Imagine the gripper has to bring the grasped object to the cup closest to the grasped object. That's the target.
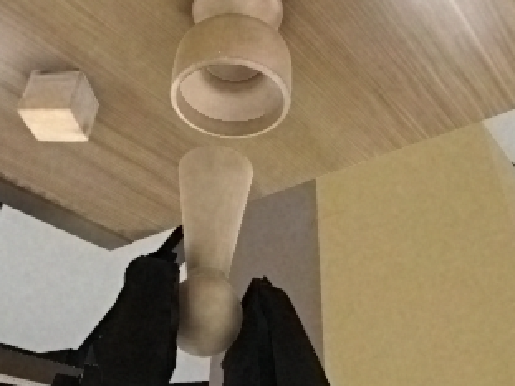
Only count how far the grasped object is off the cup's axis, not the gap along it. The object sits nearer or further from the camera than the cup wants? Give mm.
Nearer, 7.1 mm.
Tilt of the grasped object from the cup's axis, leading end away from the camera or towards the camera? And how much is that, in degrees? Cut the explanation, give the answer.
away, 8°
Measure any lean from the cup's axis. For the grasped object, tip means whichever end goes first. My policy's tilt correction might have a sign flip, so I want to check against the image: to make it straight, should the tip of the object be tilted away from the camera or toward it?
The tip should be tilted toward the camera.
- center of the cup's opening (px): [229, 102]
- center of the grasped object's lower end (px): [215, 170]
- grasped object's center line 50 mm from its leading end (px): [203, 316]
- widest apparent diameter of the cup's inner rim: 108 px
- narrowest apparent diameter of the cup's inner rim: 71 px
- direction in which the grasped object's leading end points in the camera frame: [0.07, -0.71, 0.70]
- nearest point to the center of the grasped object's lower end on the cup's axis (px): [221, 182]
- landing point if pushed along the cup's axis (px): [224, 89]
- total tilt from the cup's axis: 8°
